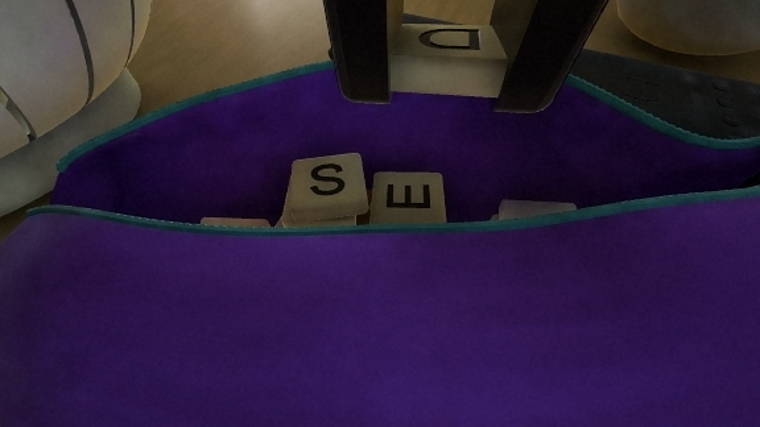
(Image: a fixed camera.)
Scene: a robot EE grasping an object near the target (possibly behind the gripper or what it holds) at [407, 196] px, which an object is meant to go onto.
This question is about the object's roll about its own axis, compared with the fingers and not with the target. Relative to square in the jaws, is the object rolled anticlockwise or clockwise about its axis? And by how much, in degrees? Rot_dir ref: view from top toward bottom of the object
4° clockwise
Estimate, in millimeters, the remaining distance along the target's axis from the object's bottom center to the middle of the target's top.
34.0 mm
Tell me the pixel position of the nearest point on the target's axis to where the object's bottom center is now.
[417, 61]
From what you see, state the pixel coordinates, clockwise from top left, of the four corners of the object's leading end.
[395, 52], [501, 56], [510, 100], [373, 91]
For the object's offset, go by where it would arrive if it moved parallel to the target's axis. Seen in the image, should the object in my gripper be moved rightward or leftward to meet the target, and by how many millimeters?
Leftward, 4.4 mm
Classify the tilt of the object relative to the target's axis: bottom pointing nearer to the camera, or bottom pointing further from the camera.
nearer
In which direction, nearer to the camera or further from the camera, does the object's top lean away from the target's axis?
further
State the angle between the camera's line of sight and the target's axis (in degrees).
42
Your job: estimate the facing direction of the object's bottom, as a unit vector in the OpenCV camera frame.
[0.03, 0.70, 0.71]
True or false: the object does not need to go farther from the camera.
False
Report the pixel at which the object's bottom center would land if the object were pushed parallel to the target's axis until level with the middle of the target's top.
[424, 207]
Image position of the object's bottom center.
[443, 72]
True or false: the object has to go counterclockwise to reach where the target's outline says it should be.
True.
